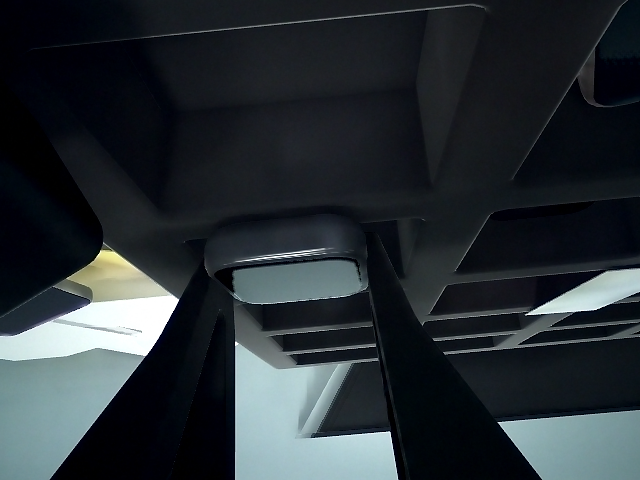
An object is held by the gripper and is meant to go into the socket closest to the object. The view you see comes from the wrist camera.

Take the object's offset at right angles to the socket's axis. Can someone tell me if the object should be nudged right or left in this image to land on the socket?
It should be nudged right.

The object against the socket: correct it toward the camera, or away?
away

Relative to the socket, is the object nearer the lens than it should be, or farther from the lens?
Nearer

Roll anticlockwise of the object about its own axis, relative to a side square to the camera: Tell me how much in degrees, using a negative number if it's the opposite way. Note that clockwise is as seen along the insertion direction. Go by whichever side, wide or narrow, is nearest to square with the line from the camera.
7

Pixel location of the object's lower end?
(291, 240)

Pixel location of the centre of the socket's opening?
(310, 263)

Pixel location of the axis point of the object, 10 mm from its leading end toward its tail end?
(294, 279)

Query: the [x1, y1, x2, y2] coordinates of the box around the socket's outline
[179, 218, 425, 295]

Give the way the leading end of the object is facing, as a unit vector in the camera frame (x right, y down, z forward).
[-0.07, -0.95, 0.31]

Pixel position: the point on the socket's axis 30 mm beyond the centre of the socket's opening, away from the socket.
(318, 366)

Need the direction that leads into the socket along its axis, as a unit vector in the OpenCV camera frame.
[-0.08, -0.94, 0.32]

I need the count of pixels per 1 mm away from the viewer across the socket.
1.0

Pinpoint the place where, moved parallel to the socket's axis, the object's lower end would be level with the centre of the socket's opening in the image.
(291, 237)

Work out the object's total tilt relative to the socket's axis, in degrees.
1 deg
